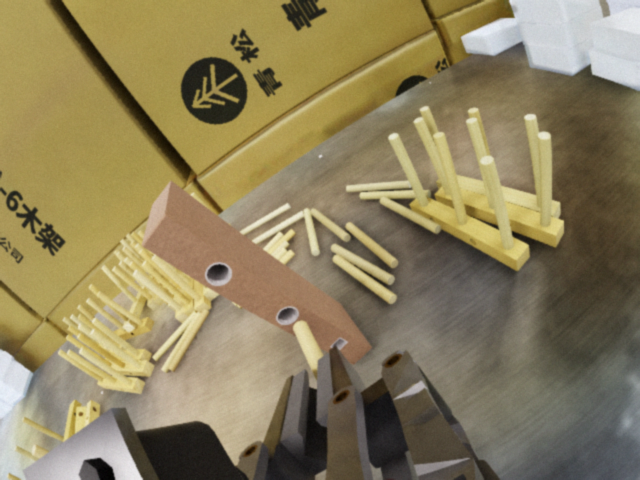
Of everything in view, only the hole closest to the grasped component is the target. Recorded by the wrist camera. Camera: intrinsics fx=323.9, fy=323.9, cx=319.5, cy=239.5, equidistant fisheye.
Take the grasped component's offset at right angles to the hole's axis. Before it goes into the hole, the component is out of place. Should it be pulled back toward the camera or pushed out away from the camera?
Pulled back
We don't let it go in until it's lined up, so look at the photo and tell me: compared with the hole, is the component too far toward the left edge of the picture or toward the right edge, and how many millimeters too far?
Toward the right edge, 4.1 mm
